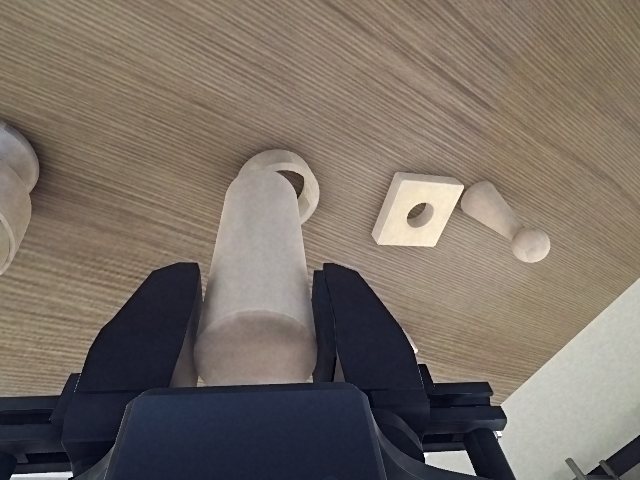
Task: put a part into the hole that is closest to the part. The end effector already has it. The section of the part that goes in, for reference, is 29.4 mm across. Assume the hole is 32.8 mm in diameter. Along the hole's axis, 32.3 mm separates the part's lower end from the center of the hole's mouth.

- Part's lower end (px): (261, 201)
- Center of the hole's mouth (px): (281, 199)
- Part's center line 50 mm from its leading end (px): (259, 267)
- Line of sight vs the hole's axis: 33.6°
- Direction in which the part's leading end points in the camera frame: [-0.10, -0.49, 0.87]
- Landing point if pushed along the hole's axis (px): (248, 166)

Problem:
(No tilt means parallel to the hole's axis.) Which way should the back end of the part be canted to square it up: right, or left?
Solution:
It should be canted right.

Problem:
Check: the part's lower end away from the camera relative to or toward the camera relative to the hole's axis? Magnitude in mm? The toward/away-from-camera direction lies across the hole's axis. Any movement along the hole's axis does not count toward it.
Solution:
Toward, 24.2 mm

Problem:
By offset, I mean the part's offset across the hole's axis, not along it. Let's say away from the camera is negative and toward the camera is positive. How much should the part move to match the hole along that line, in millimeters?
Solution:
-24.2 mm

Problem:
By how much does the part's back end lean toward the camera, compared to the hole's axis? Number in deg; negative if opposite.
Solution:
10.7

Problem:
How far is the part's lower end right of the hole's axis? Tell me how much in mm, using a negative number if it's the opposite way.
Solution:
-8.5
